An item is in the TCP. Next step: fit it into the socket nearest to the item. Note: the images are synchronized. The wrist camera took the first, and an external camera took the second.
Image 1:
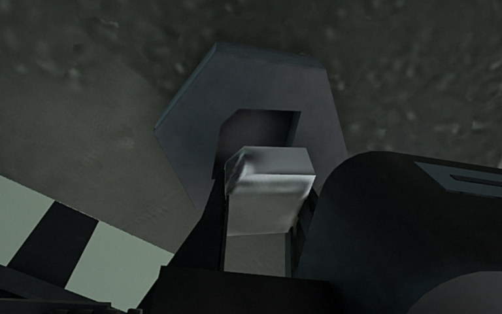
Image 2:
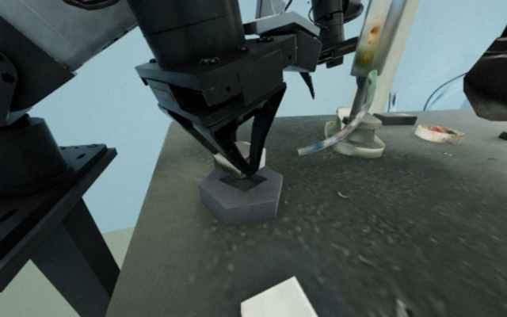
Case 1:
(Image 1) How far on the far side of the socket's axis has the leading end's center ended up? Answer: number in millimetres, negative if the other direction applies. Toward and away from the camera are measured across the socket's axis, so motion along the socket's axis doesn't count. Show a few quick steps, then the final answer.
Image 1: leading end at [258, 181], socket at [254, 146]
Image 2: leading end at [240, 166], socket at [243, 179]
Let g be the gap along the axis, d the offset away from image 1's camera, and s the offset to the right in image 1
s ≈ 0.4 mm
In image 1 it looks 15.3 mm out along the axis: 0.47 g + 0.88 d = 15.3
In image 2 it looks 12.8 mm out along the axis: 0.83 g - 0.47 d - 0.3 s = 12.8
Solving: g = 19.5 mm, d = 7.0 mm
Answer: 7.0
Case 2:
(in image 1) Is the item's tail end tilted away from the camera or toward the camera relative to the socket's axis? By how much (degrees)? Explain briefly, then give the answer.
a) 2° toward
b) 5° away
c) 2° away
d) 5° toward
If it were straight, the item would be seen about 34° from end-on
It's seen about 36° from end-on
Its tail end leans 36 - 34 = 2° away from the camera, so its leading end points toward the camera
Answer: c
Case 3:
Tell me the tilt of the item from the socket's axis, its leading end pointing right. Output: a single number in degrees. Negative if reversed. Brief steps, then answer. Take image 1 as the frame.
Leading end at [258, 181]
20 mm back along its center line: [262, 211]
If it were straight, that would be at [261, 209]
The difference has a component of 0.6 px right
At about 2.54 px/mm, that's 0.6 / 2.54 = 0.2 mm
Its tail end leans asin(0.2 / 20) = 1° that way, so its leading end points left
Answer: -1
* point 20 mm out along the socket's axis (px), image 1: [256, 168]
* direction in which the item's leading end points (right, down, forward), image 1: [-0.06, -0.53, 0.84]
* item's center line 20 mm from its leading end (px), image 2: [239, 149]
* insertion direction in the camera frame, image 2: [-0.04, 0.89, 0.45]
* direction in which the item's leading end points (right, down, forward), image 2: [-0.02, 0.87, 0.49]
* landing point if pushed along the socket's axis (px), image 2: [240, 182]
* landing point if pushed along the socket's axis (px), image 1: [256, 159]
